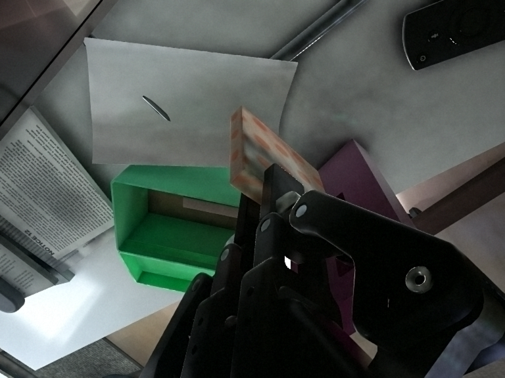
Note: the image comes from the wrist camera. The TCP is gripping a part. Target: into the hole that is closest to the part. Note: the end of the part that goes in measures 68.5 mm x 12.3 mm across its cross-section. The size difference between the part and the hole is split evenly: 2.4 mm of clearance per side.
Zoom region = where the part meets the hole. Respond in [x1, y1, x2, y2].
[210, 90, 430, 310]
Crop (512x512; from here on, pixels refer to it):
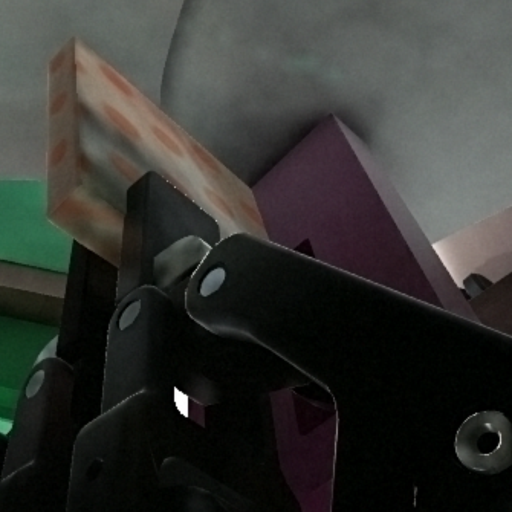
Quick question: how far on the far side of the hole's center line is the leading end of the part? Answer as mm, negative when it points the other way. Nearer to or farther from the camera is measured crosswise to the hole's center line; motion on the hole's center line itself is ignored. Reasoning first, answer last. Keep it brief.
Leading end at (262,274), hole at (305,322)
Gap along the axis ≈ 11.6 mm
Pushed straight in, it lands at (292,298)
Its miss has a component of 25.2 px farther from the camera
Scale that way ≈ 1.82 px/mm
Offset = 25.2 / 1.82 = 13.8 mm
So: 13.8
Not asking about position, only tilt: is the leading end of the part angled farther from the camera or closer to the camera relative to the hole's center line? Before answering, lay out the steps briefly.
If it were straight, the part would be seen about 65° from end-on
It's seen about 51° from end-on
Its back end leans 65 - 51 = 14° closer to the camera, so its leading end points farther from the camera
So: farther
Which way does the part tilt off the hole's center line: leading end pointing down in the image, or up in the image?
up
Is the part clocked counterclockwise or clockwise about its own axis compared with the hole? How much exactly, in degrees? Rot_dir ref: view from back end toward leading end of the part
clockwise, 4 degrees
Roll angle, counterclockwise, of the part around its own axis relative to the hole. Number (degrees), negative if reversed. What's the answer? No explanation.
-4
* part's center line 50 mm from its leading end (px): (130,181)
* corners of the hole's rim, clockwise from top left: (267,272), (308,236), (360,395), (300,438)
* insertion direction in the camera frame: [0.77, 0.60, 0.22]
